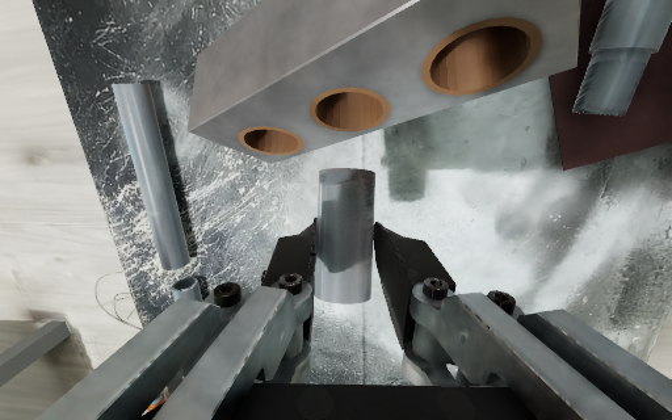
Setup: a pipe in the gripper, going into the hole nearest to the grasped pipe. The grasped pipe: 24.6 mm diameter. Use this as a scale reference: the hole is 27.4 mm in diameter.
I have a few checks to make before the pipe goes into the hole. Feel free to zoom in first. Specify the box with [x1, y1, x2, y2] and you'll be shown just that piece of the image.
[150, 0, 500, 350]
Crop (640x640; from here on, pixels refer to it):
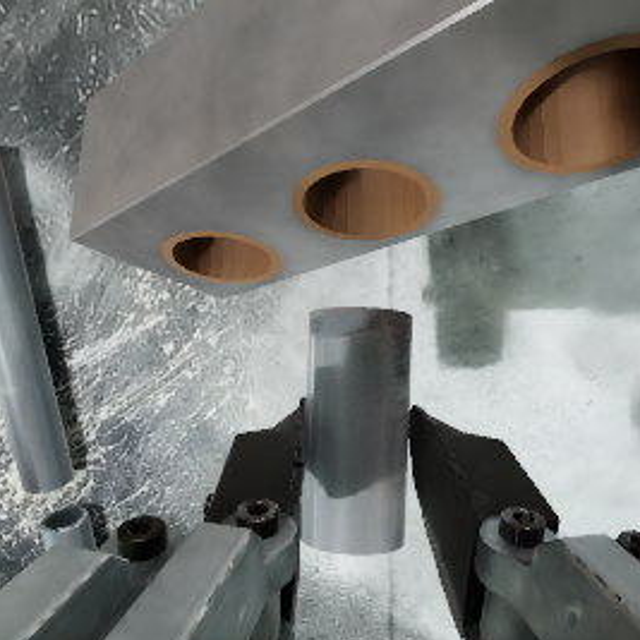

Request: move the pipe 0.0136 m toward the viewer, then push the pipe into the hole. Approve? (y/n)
No. Tilt the pipe's back end 11° toward the viewer, pivoting on its leading end. Then make that move, and slide it straight in.

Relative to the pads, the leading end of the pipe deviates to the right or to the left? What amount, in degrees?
0°

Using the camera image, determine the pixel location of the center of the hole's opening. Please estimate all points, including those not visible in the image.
[364, 205]

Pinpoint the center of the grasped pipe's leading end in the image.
[361, 315]

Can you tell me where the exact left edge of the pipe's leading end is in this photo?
[309, 313]

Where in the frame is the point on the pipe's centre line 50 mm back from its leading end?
[352, 525]

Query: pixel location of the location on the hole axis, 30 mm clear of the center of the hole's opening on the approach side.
[362, 335]

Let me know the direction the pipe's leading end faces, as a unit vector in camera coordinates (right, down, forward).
[0.04, -1.00, 0.02]

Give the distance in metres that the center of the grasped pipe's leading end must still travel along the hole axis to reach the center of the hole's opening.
0.0209 m

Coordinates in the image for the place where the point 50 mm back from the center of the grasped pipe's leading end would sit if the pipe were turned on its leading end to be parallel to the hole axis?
[357, 532]

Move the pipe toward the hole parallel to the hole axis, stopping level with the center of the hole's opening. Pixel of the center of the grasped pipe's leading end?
[362, 235]
